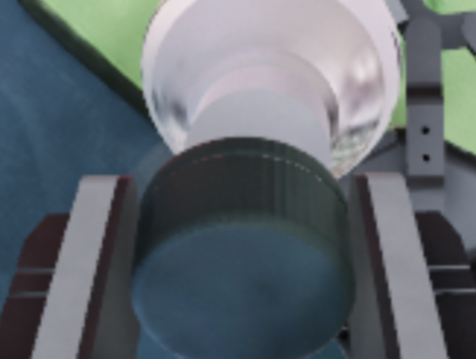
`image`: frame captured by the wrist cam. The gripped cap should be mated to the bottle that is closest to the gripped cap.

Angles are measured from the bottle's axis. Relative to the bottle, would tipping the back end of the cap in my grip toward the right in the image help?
No

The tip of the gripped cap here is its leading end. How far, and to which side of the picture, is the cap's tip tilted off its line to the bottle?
5.0° to the left

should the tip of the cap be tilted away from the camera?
yes
